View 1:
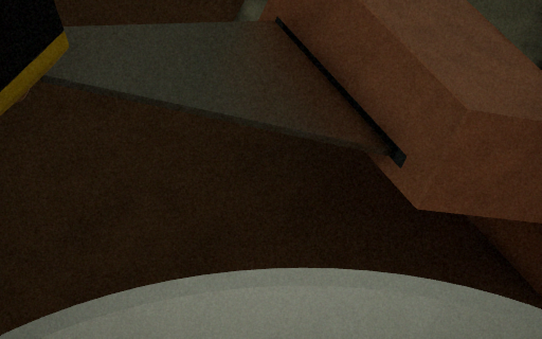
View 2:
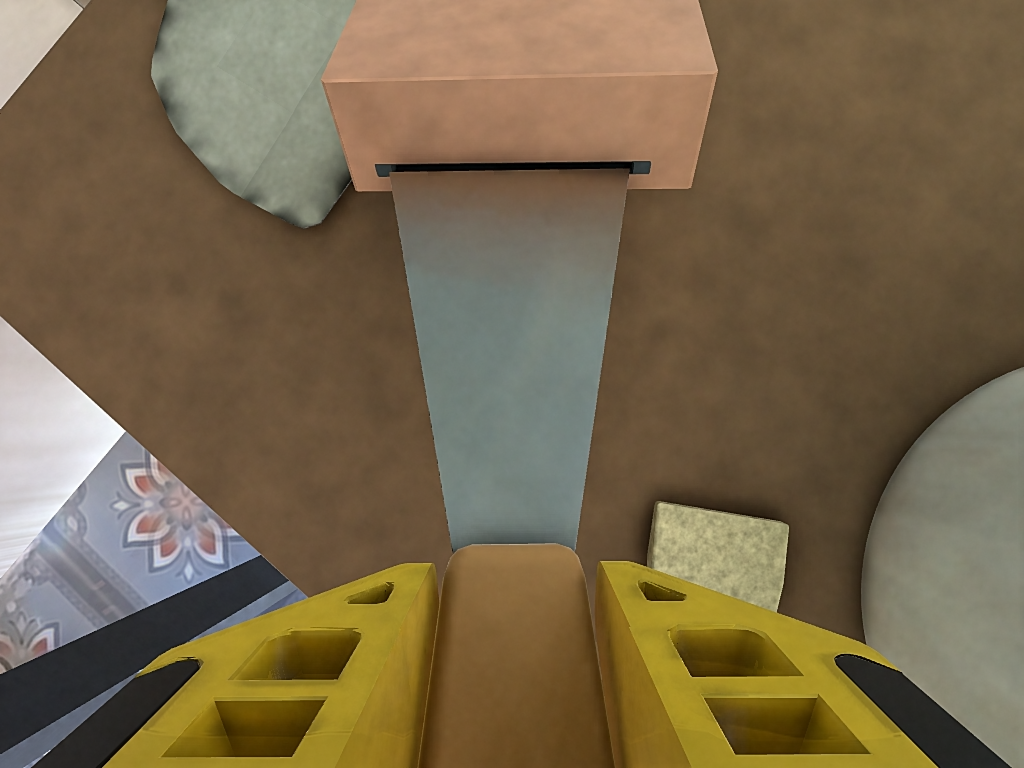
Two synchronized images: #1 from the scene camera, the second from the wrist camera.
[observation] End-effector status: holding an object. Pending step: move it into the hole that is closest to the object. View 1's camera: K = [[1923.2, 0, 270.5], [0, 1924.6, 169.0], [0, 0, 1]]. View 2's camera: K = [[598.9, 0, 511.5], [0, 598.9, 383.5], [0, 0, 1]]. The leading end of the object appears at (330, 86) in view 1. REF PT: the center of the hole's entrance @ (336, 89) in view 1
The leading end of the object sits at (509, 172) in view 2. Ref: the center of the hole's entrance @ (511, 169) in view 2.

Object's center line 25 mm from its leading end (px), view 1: (261, 79)
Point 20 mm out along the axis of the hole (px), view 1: (279, 79)
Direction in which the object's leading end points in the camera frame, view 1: [0.75, 0.05, 0.66]
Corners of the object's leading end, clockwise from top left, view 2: (389, 171), (629, 167), (628, 173), (391, 177)
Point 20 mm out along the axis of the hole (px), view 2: (506, 219)
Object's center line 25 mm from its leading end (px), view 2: (510, 239)
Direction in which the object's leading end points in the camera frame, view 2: [-0.01, -0.82, 0.57]
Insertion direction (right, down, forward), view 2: [0.05, -0.82, 0.57]
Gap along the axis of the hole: 2 mm
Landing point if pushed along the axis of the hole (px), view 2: (509, 167)
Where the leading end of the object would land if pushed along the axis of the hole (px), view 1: (336, 87)
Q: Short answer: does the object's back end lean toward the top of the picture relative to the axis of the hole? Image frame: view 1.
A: No
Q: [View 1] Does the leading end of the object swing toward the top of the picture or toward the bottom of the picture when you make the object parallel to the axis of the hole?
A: Down
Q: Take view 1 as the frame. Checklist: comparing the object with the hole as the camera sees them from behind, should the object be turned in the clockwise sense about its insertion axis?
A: No
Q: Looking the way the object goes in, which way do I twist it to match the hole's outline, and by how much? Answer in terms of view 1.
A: Counterclockwise, 2°
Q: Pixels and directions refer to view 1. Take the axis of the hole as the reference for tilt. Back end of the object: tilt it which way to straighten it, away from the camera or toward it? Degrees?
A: Away from the camera, 3°
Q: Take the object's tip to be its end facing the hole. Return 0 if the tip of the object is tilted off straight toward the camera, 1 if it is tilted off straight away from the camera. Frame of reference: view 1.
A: 1
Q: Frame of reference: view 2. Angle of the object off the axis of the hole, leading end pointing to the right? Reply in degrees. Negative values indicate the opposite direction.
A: -4
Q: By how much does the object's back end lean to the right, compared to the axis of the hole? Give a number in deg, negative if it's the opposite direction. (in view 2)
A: 4
